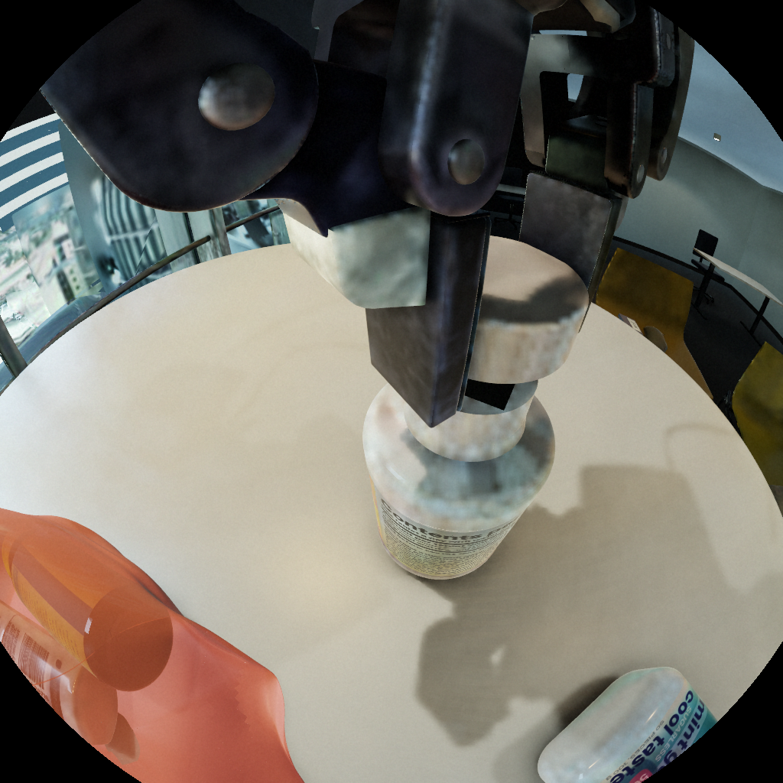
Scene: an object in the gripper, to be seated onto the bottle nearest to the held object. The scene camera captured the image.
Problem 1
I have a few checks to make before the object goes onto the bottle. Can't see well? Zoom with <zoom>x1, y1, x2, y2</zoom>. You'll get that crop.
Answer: <zoom>350, 230, 590, 470</zoom>
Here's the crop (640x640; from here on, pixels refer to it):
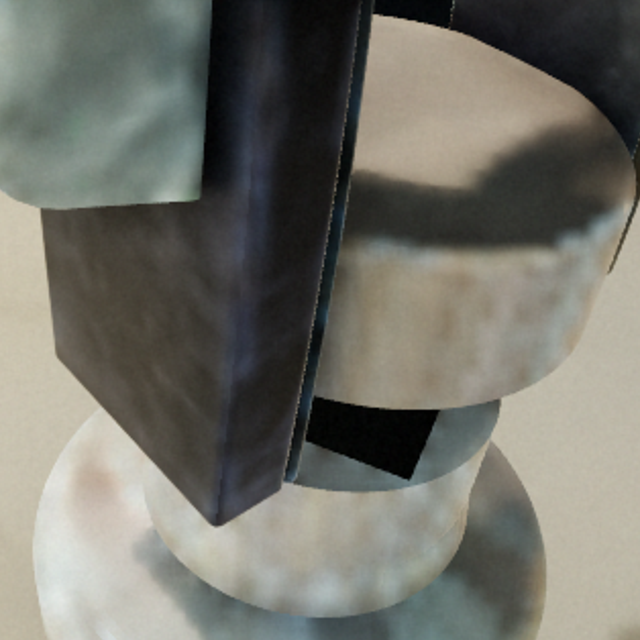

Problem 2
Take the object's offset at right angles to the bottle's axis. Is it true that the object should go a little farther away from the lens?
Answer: No

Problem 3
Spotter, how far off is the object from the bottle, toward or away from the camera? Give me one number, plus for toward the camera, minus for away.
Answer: -4.2 mm

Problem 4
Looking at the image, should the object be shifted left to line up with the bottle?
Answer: Yes

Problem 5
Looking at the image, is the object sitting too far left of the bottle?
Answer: No

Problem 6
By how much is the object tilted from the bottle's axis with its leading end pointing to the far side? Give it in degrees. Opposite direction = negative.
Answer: 5
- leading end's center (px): (366, 237)
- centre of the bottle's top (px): (330, 359)
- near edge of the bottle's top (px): (303, 488)
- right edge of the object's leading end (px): (588, 284)
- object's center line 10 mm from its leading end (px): (383, 133)
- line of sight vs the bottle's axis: 52°
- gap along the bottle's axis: 10.2 mm
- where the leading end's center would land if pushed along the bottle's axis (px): (349, 334)
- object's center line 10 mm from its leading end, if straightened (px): (383, 128)
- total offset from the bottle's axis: 4.4 mm
